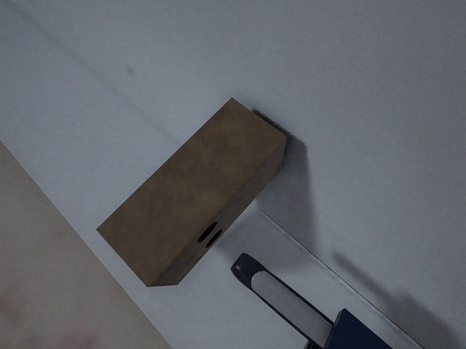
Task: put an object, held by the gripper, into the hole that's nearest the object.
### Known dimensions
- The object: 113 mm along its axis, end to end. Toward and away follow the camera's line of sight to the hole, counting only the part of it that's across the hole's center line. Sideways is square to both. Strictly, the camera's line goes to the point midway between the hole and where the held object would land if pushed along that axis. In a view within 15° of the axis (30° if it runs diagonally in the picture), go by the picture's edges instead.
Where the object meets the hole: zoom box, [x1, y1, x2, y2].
[140, 170, 290, 320]
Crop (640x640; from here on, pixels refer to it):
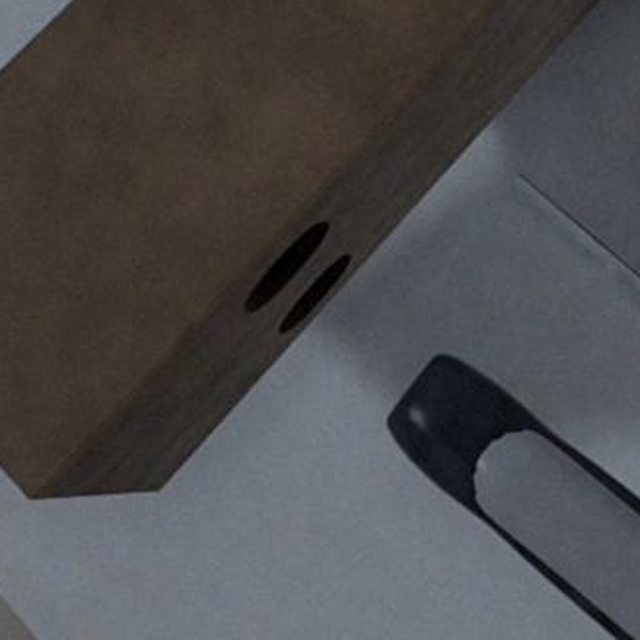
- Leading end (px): (411, 386)
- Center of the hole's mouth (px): (287, 267)
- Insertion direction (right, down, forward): [-0.74, -0.61, 0.30]
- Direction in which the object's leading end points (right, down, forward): [-0.78, -0.58, 0.25]
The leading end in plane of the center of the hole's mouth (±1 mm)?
No
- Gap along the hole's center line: 16.4 mm
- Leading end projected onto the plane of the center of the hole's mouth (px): (286, 269)
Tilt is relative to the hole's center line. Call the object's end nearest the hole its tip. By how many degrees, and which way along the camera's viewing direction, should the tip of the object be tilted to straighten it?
2° away from the camera
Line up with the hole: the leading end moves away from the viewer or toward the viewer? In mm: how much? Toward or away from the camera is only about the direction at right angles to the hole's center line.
Toward, 0.4 mm
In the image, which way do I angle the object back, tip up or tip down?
Tip up
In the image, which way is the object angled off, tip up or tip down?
Tip down
